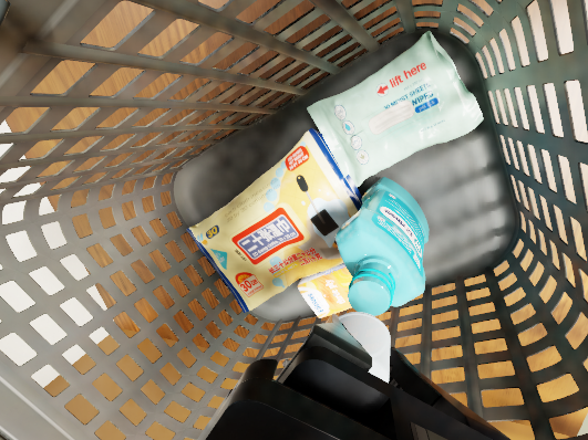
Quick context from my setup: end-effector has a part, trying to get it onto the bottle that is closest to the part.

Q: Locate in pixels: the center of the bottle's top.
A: (368, 299)
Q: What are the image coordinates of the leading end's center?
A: (359, 333)
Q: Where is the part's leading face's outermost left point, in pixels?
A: (332, 326)
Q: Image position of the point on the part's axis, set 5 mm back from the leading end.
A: (358, 339)
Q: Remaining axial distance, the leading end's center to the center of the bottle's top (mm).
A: 24 mm
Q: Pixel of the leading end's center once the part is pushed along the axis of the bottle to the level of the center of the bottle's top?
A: (367, 307)
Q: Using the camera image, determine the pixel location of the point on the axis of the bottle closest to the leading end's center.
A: (359, 325)
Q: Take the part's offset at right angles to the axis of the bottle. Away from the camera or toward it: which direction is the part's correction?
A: Toward the camera.
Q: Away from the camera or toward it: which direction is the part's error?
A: Away from the camera.
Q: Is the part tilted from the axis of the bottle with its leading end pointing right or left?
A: left
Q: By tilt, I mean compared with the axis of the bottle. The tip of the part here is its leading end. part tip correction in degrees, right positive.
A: 8
